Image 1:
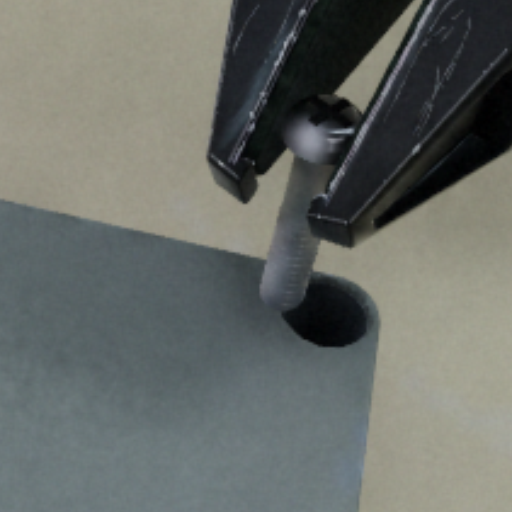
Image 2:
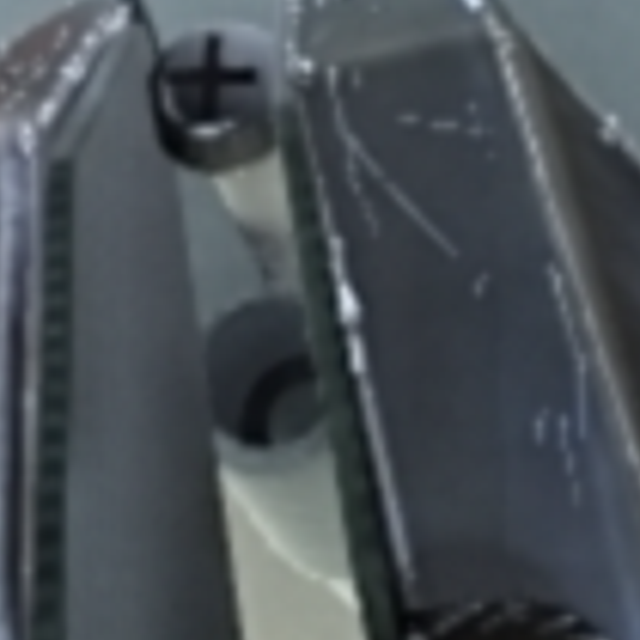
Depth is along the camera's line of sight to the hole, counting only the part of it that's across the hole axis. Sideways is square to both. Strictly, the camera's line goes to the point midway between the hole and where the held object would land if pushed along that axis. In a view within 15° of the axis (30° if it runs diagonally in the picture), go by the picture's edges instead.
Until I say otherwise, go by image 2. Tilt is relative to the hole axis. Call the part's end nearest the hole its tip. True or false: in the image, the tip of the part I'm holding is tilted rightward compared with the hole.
False

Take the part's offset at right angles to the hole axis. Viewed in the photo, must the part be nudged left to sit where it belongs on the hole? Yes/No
Yes

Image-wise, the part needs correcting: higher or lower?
Lower

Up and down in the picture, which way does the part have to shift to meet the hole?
Down
